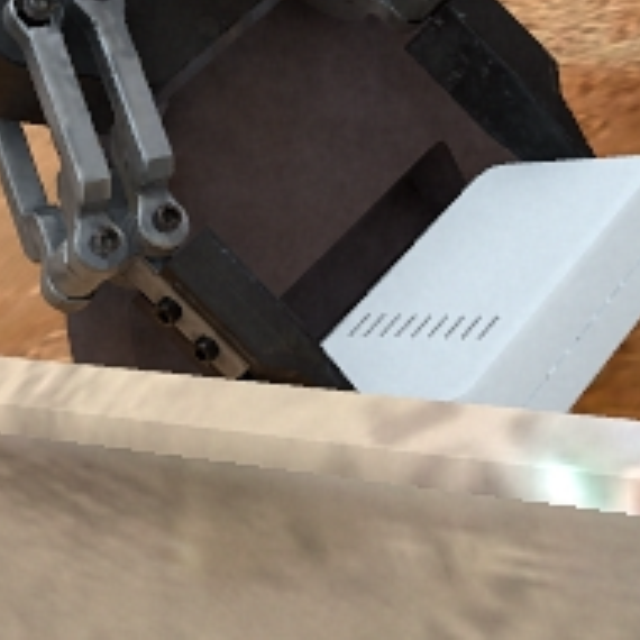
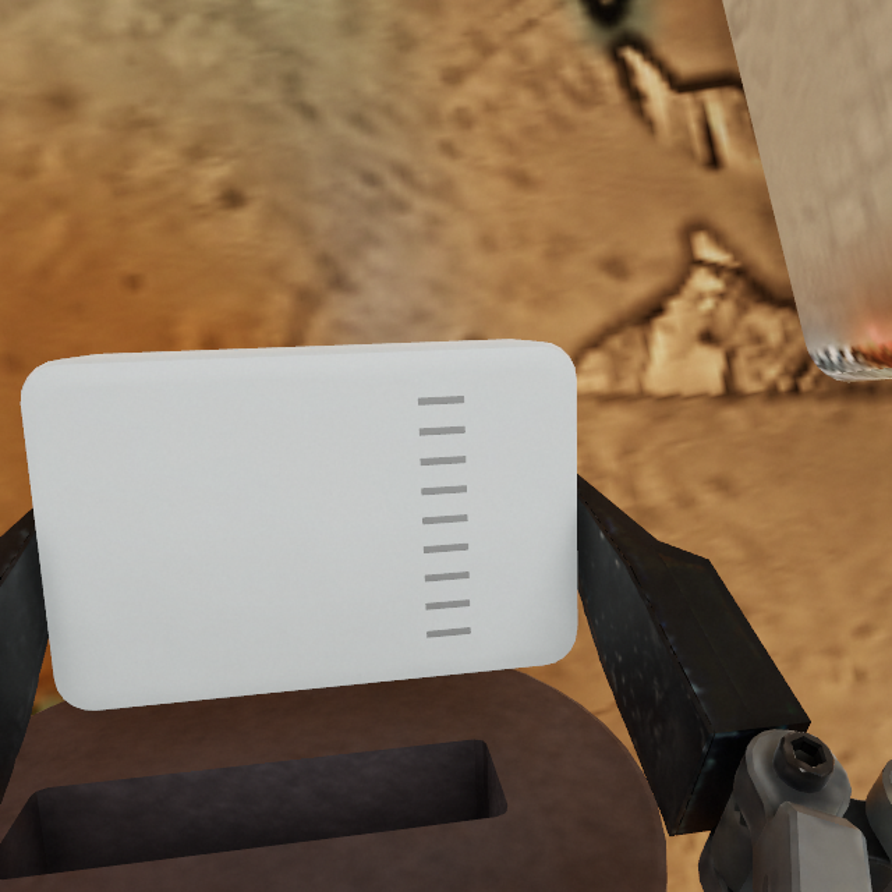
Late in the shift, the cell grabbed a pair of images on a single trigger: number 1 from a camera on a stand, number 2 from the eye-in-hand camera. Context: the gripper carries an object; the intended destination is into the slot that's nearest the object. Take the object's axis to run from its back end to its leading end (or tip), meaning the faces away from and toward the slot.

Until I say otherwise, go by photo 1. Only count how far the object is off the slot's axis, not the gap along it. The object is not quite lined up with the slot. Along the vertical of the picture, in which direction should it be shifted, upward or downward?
Upward

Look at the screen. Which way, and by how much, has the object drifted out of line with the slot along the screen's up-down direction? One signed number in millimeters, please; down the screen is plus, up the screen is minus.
+8 mm

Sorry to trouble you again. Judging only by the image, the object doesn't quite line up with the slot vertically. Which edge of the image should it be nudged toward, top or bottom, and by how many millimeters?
Top, 8 mm

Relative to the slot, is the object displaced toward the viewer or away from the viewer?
Toward the viewer

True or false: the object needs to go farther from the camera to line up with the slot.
True
